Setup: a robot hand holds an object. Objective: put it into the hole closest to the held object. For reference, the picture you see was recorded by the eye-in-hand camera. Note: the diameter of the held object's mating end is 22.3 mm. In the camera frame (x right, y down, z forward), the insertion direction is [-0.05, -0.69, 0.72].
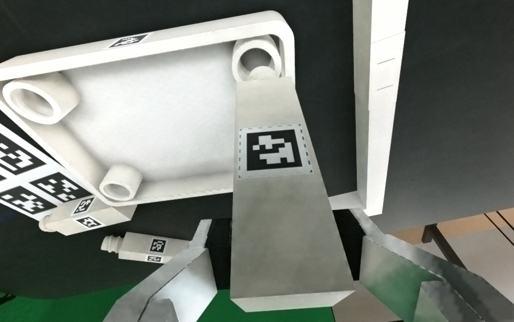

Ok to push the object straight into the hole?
No. Tilt the object's tail end 6° to the near side, pivoting on its leading end. Shift the object 3.0 mm left and 7.5 mm to the near side. Then push it straight in.

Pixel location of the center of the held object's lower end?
x=262, y=80

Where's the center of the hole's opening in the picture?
x=256, y=68

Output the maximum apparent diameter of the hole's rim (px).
38 px

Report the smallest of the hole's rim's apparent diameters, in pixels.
37 px

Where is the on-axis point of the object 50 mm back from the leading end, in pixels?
x=268, y=129

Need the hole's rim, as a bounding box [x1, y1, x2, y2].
[237, 48, 274, 85]

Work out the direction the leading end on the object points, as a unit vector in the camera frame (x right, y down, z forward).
[-0.05, -0.76, 0.65]

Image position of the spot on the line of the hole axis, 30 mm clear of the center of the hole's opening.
x=258, y=88

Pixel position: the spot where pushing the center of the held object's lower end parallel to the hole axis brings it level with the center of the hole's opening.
x=262, y=78
